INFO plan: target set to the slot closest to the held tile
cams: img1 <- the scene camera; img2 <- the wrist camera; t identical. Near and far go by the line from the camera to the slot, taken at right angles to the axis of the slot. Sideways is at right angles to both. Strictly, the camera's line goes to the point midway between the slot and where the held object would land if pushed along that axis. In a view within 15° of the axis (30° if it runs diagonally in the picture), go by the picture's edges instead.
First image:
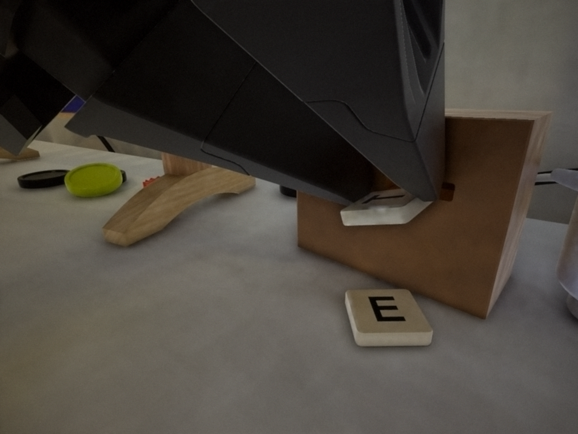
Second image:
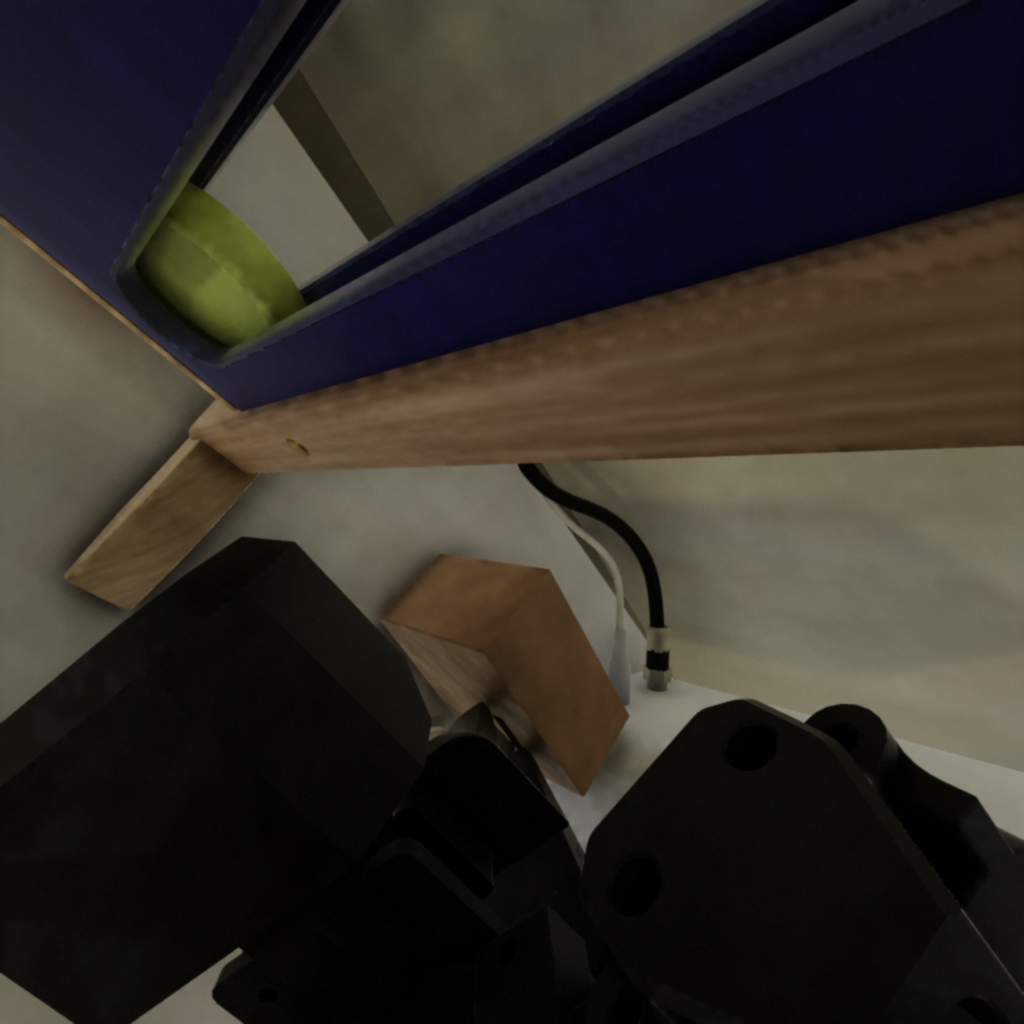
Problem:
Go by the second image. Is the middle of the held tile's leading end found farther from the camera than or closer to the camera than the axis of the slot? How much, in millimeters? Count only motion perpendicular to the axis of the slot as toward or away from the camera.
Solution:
closer, 0.6 mm
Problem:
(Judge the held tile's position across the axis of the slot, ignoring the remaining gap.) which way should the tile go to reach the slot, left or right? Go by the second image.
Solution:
right
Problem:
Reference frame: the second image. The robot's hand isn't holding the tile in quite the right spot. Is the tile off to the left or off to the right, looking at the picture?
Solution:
It's off to the left.
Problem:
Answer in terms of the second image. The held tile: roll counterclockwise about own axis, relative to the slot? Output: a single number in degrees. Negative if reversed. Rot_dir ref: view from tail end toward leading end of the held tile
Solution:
17.0
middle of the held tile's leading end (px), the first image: (401, 195)
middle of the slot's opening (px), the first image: (417, 186)
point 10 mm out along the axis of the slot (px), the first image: (402, 194)
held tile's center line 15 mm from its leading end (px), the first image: (377, 212)
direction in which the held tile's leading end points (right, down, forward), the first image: [0.66, -0.34, 0.67]
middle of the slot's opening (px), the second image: (509, 734)
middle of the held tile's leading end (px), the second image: (496, 727)
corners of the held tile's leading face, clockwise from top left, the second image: (474, 707), (480, 709), (517, 748), (510, 745)
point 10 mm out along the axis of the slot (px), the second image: (492, 760)
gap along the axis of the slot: 1.2 mm
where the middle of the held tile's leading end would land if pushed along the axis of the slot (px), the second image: (498, 724)
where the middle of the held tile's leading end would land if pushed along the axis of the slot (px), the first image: (403, 194)
